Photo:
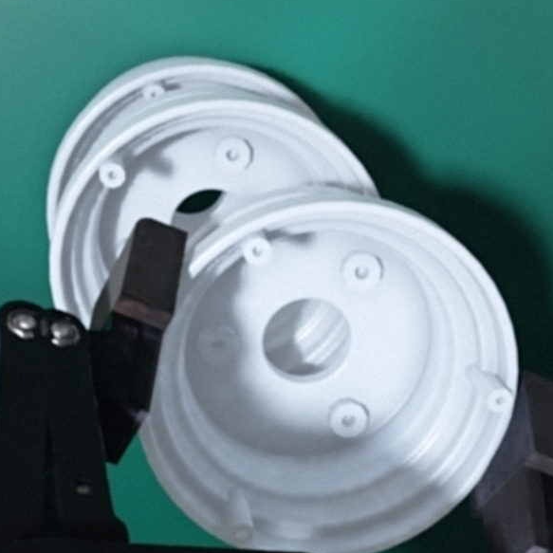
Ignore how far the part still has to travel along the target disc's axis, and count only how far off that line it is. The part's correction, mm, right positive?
-8.2 mm
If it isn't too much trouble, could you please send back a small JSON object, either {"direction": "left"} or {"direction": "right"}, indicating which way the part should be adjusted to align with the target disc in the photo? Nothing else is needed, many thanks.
{"direction": "left"}
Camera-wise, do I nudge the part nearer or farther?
nearer
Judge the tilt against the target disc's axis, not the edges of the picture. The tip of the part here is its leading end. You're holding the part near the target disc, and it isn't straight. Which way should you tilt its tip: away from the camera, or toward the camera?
toward
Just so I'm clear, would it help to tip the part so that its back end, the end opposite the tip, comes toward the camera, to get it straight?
No
